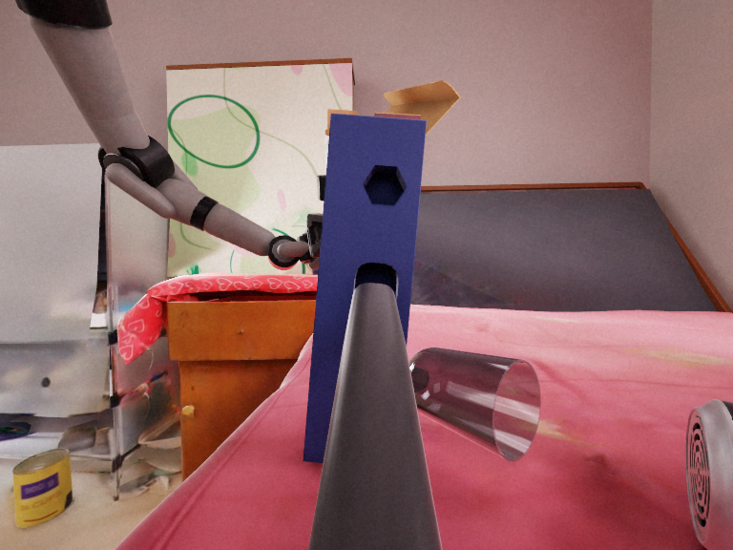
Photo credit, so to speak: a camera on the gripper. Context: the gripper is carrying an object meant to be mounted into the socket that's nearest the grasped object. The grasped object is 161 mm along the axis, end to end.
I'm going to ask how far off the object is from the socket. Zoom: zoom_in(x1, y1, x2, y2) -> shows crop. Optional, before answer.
zoom_in(230, 170, 500, 440)
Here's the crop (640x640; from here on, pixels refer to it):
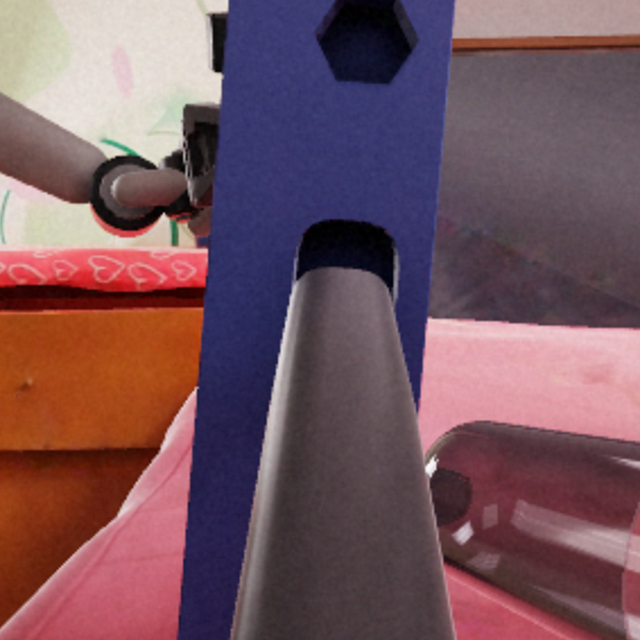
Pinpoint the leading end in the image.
(339, 324)
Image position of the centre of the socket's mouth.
(345, 280)
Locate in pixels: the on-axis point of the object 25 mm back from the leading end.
(339, 377)
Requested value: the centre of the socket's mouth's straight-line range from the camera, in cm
15.5 cm
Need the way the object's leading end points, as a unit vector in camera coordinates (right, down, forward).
[0.02, -0.25, 0.97]
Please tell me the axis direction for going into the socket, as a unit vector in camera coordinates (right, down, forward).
[0.02, -0.02, 1.00]
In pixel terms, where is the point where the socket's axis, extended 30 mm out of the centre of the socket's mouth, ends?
(347, 292)
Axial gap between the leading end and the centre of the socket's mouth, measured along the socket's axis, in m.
Unclear when looking along the axis: probably 0.002 to 0.019 m. A look from the side would help.
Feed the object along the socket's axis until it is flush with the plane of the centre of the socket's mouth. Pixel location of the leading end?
(339, 317)
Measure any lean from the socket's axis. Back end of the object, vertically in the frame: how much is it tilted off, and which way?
13°, down
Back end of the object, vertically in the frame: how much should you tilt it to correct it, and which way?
13°, up
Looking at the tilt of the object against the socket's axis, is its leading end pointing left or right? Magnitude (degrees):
0°
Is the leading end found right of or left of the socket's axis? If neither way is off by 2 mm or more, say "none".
none
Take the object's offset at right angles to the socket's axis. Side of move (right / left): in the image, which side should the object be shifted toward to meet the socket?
Right
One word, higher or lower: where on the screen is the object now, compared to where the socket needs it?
lower
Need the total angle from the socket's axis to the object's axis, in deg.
13
